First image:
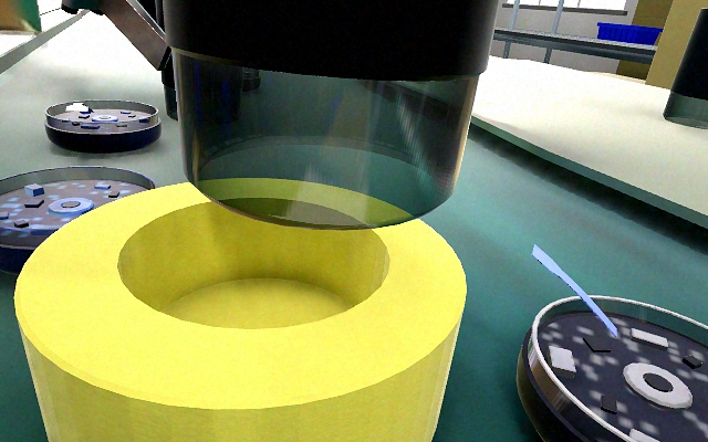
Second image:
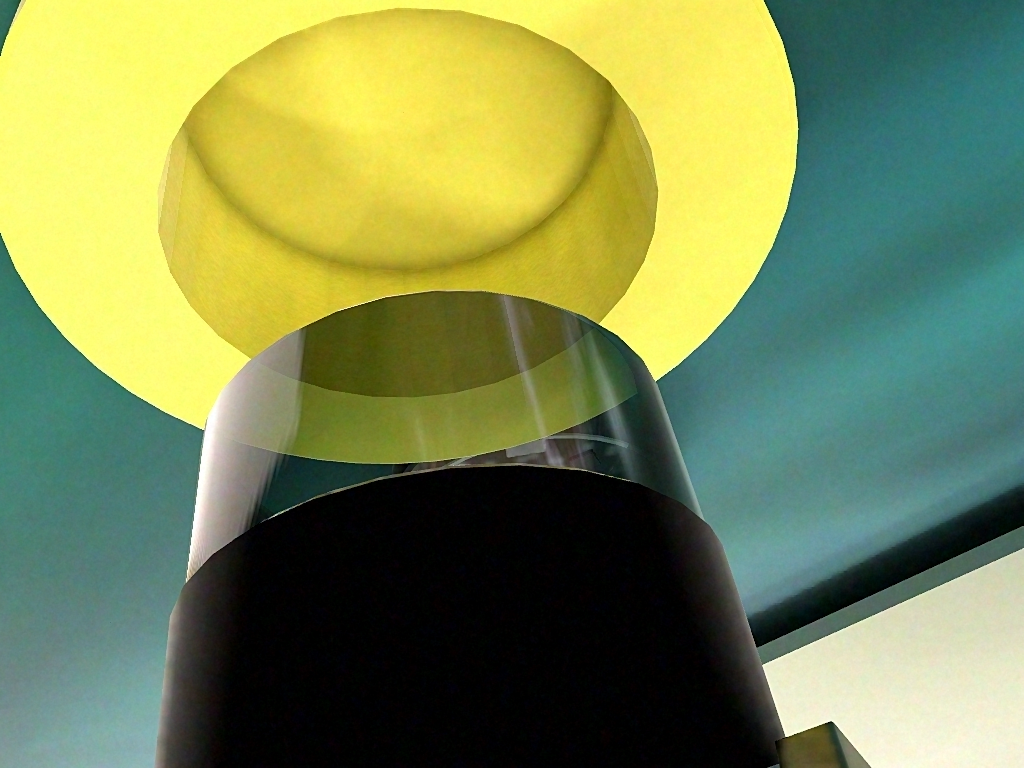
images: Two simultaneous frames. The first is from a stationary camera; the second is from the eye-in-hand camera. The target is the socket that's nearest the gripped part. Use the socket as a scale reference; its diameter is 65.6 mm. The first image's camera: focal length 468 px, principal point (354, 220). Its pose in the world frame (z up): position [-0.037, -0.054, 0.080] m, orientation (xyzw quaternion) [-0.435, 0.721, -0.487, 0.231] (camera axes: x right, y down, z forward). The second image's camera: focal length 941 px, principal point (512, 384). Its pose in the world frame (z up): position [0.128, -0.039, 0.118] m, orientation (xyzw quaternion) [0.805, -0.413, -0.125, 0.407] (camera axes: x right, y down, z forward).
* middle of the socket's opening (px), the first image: (261, 247)
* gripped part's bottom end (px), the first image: (322, 177)
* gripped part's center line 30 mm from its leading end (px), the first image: (331, 35)
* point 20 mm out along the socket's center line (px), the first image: (262, 172)
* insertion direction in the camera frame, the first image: [-0.09, 0.90, 0.42]
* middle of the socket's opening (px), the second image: (417, 240)
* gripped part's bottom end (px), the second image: (437, 439)
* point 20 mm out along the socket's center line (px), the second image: (428, 350)
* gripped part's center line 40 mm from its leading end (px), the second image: (471, 742)
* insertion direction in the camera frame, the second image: [-0.14, -0.76, 0.64]
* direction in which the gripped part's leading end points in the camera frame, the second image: [-0.14, -0.75, 0.64]
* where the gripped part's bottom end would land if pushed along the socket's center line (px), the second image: (424, 320)
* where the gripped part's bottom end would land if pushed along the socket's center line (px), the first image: (316, 262)
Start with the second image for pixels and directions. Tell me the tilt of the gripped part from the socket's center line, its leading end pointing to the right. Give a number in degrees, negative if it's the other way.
0
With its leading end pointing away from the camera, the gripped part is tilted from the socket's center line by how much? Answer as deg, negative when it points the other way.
0
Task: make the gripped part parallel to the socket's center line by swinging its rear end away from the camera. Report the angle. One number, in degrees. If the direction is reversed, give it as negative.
0
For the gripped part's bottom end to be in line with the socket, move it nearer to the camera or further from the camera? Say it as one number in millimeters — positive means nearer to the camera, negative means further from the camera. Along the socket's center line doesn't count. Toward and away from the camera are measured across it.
15.4
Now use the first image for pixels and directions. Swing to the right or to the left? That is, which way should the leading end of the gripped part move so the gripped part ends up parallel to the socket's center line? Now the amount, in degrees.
0 degrees
